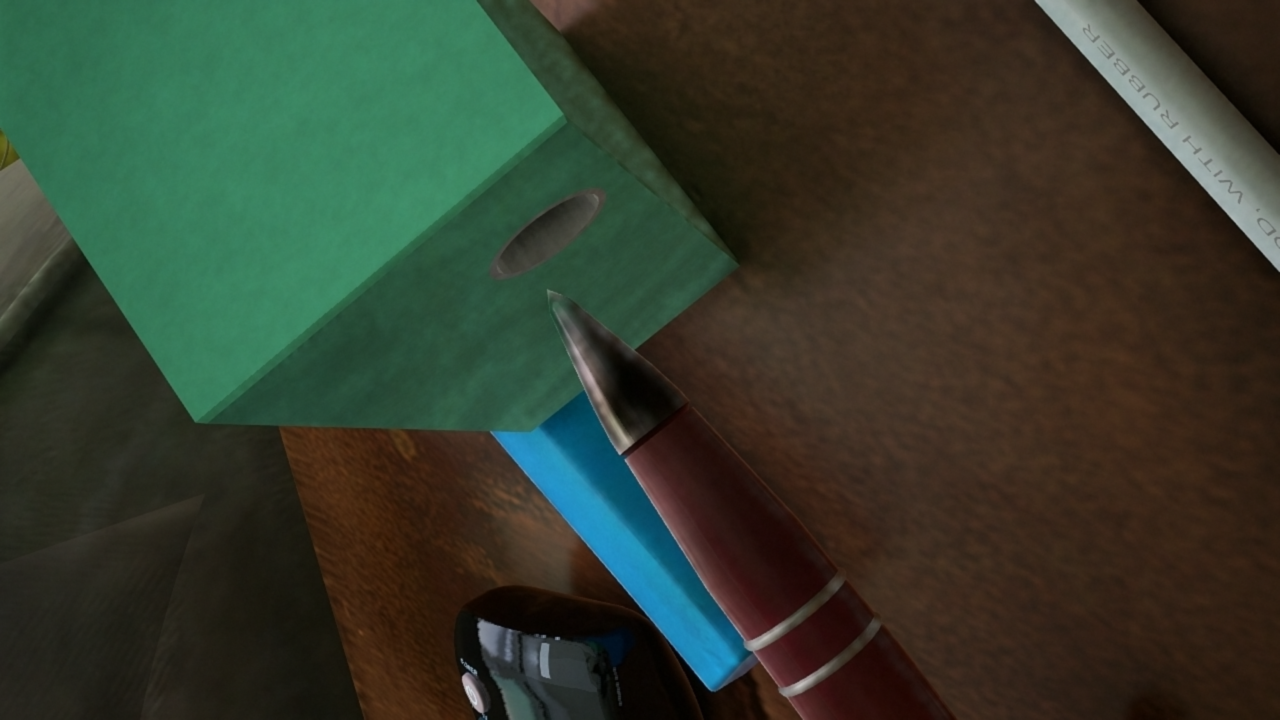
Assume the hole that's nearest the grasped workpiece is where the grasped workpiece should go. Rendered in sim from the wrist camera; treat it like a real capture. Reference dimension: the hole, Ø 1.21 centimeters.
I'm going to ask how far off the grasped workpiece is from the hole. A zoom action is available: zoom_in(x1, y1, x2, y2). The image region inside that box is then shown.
zoom_in(240, 160, 640, 560)
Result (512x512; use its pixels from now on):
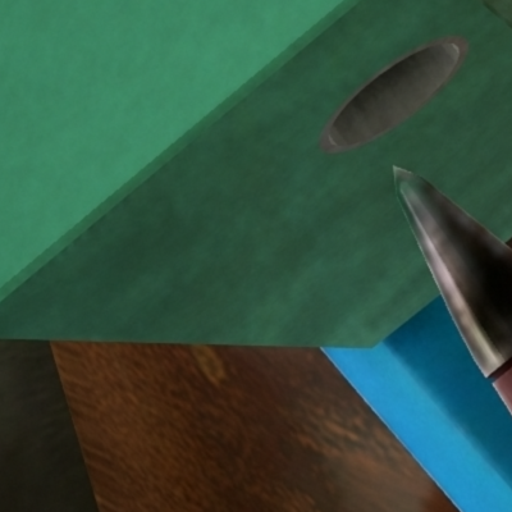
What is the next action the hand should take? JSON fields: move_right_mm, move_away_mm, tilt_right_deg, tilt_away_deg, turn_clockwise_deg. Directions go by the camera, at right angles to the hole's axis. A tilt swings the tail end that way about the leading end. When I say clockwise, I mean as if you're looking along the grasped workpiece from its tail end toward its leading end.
{"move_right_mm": 3.2, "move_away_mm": 4.7, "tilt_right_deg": -1, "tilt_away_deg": -7, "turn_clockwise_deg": 0}
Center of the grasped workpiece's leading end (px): [392, 165]
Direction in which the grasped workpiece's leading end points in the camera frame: [-0.61, -0.79, 0.07]
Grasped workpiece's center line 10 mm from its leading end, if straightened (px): [473, 273]
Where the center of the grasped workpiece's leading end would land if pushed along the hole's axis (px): [348, 105]
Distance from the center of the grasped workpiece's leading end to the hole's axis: 6 mm
